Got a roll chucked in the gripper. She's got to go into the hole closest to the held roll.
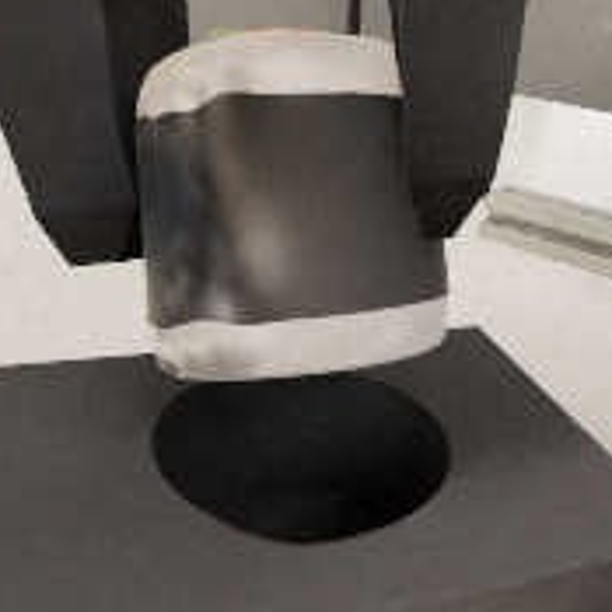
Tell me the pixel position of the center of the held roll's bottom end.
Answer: [304, 354]
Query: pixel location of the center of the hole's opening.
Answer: [301, 437]
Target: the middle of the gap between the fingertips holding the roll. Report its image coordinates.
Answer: [299, 235]
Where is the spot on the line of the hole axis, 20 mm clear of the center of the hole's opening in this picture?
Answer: [308, 293]
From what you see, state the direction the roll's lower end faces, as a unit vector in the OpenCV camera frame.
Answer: [0.10, 0.99, 0.09]
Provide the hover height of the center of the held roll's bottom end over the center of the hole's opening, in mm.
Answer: 12.3
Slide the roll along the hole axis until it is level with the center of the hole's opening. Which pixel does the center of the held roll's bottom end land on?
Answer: [300, 440]
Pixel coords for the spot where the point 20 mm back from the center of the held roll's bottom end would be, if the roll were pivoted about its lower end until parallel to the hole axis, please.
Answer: [312, 192]
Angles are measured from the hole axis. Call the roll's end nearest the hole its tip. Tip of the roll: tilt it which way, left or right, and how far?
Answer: 9° to the left
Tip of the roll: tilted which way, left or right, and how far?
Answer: 9° to the right
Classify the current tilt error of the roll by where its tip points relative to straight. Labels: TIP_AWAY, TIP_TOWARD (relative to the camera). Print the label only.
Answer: TIP_TOWARD
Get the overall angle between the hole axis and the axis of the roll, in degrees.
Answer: 22
